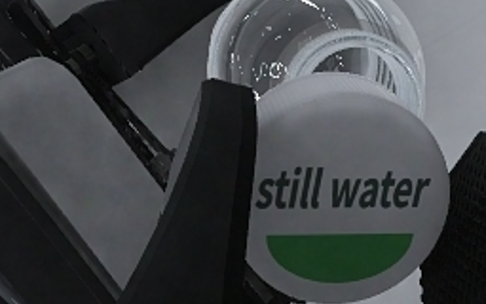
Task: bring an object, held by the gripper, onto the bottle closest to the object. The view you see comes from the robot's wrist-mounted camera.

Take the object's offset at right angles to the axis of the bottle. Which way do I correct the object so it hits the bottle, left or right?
right
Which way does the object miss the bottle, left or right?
left
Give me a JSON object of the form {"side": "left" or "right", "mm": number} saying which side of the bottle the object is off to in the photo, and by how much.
{"side": "left", "mm": 10.7}
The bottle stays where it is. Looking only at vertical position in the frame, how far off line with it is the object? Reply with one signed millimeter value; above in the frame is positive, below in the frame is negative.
-6.5 mm
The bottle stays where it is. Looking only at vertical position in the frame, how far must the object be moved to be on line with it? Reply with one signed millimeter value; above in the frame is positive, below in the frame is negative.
+6.5 mm
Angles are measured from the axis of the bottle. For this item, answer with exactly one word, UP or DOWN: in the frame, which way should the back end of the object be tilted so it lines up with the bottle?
UP
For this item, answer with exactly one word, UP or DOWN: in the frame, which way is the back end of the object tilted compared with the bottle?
DOWN
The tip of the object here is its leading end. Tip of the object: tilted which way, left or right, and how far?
5° to the left
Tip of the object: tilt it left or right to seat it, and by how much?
Right by 5°
